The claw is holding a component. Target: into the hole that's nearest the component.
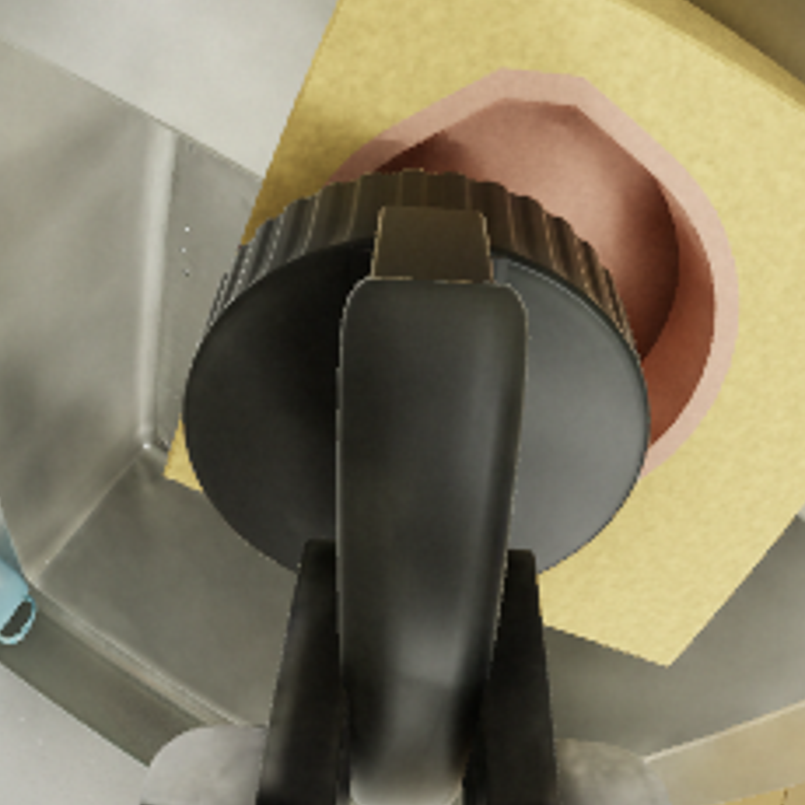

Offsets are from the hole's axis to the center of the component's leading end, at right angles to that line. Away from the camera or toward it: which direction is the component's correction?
Toward the camera.

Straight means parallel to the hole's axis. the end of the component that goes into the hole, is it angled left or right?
left

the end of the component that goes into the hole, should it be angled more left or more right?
right

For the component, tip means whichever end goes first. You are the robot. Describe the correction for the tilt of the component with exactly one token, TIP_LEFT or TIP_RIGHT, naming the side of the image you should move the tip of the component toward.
TIP_RIGHT

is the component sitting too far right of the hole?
no

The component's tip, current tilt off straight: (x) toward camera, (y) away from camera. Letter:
x

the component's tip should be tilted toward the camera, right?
no

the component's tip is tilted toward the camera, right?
yes
